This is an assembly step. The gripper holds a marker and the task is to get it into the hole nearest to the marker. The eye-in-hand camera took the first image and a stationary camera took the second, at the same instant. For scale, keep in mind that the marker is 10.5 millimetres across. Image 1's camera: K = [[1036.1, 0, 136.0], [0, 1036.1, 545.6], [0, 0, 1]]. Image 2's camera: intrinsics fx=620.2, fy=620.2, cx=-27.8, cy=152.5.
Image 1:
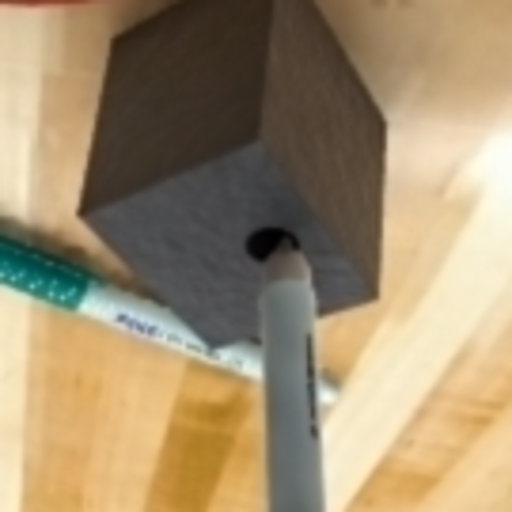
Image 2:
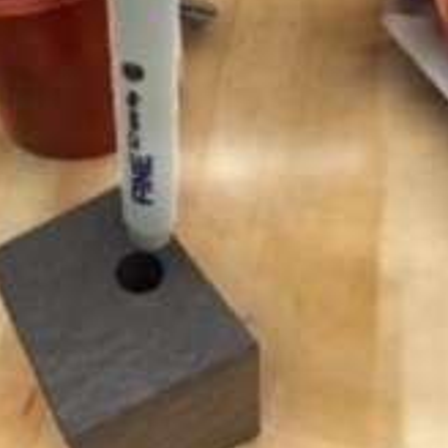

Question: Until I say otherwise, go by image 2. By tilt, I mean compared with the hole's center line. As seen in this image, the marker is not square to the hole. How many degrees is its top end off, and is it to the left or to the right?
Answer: 6 degrees, to the right

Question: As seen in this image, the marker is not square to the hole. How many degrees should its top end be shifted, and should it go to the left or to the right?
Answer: 6 degrees, to the left

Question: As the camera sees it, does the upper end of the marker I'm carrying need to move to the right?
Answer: No

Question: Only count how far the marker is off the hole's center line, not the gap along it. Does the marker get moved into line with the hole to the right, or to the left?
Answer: left

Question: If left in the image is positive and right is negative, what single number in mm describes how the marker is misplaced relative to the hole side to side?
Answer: -3.4 mm

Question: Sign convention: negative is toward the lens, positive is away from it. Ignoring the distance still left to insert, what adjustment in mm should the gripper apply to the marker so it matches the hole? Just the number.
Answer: -3.8
